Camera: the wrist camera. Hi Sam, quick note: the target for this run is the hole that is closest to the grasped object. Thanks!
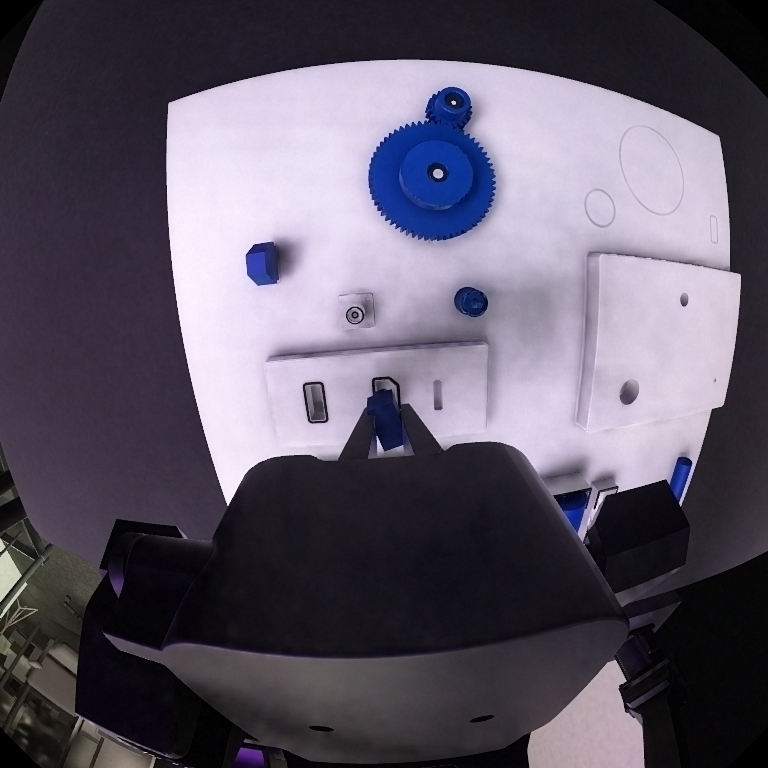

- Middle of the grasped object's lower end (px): (386, 404)
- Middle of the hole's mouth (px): (386, 397)
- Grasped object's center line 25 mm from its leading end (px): (388, 426)
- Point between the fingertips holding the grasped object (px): (384, 413)
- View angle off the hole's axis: 21 degrees
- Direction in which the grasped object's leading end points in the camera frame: [-0.02, -0.34, 0.94]
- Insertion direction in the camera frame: [-0.03, -0.32, 0.95]
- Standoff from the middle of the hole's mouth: 6.8 mm
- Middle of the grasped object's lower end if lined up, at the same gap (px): (387, 402)
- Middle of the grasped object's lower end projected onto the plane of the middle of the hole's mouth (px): (386, 399)

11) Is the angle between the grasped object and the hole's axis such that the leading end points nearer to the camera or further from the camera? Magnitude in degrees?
Nearer, 1 degree
